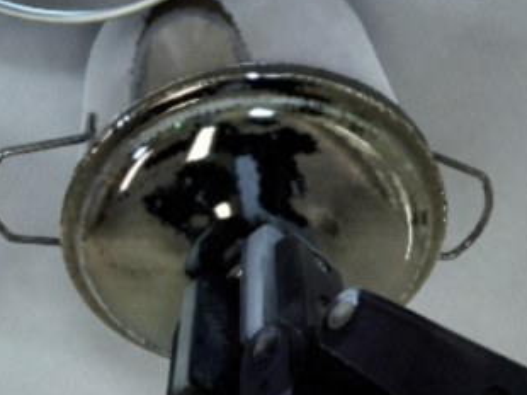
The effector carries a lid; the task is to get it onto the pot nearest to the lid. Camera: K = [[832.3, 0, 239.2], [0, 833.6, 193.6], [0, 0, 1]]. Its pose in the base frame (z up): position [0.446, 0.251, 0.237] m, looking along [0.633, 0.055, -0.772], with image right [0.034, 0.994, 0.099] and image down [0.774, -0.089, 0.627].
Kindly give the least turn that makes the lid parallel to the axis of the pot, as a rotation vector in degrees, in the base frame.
[-2, 1, 0]
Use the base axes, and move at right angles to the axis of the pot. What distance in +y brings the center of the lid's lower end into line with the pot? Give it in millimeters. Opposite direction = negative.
0
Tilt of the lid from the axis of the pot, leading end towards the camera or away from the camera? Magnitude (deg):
Away, 1 degree
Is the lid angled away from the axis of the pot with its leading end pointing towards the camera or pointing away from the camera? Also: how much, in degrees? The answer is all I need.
Away, 1 degree
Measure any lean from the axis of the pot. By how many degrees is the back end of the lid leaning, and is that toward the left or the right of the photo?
2°, toward the left.
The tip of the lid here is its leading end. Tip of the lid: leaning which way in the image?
Right
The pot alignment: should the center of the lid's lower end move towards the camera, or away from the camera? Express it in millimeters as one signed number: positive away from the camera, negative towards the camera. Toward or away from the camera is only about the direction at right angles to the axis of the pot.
0
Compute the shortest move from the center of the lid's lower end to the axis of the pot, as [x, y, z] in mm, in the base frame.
[-0.2, 0.4, 0.0]
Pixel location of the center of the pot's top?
(254, 227)
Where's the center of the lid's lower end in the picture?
(255, 241)
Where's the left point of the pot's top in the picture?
(68, 259)
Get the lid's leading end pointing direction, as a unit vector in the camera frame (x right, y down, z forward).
[-0.06, -0.61, 0.79]
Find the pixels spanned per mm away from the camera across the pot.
2.9
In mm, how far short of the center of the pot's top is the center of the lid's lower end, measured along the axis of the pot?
5 mm
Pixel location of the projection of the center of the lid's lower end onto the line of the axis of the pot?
(256, 240)
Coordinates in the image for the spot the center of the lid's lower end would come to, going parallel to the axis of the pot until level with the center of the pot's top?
(253, 228)
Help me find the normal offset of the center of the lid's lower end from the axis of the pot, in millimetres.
0 mm
